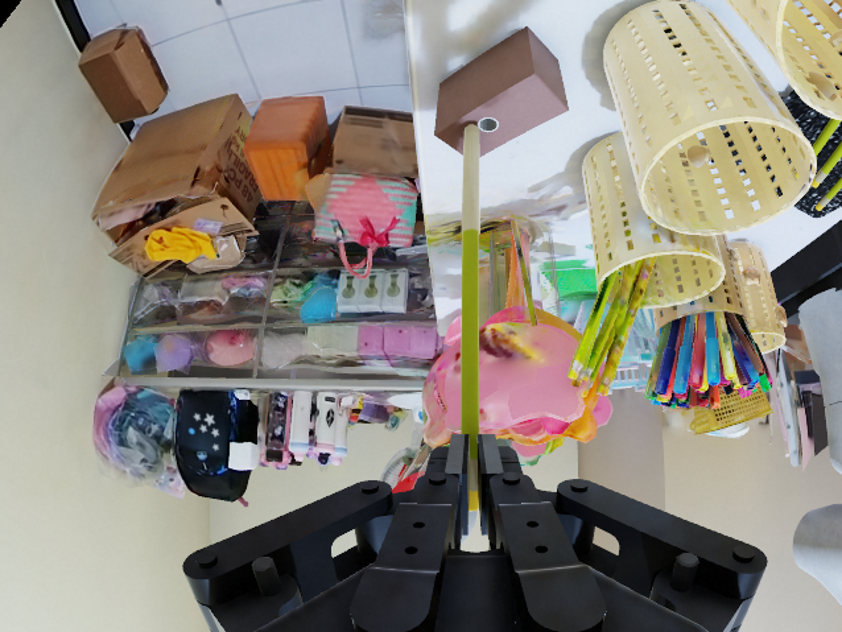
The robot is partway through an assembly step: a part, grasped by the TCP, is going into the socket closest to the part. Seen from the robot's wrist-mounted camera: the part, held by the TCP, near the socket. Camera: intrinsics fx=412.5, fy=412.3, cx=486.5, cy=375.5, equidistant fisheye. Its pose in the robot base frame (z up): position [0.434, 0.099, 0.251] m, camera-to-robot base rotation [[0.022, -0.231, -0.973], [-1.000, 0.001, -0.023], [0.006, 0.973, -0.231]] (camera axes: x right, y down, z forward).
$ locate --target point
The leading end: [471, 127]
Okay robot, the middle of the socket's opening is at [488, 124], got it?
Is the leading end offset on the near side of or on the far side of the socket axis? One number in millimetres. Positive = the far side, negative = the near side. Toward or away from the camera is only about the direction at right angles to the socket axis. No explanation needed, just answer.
-0.4
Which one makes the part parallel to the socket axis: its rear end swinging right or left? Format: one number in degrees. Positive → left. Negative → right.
0
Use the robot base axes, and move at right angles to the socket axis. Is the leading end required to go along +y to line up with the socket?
No
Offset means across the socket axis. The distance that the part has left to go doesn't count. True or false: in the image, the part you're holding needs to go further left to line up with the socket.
False
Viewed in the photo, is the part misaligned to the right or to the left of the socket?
Left
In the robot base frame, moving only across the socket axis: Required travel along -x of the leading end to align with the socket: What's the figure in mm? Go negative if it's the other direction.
0.4
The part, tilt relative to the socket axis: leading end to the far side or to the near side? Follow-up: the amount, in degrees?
Near side, 4°
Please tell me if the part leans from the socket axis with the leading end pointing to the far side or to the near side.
Near side
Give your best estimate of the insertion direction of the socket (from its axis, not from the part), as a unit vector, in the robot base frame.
[0.00, 0.00, -1.00]
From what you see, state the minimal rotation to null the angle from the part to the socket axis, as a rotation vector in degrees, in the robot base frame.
[0, 4, 0]
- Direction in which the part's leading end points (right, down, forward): [-0.01, -0.99, 0.17]
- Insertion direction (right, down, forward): [-0.01, -0.97, 0.23]
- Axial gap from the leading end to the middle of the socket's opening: 2.8 mm
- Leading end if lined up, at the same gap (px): [488, 128]
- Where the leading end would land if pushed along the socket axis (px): [472, 124]
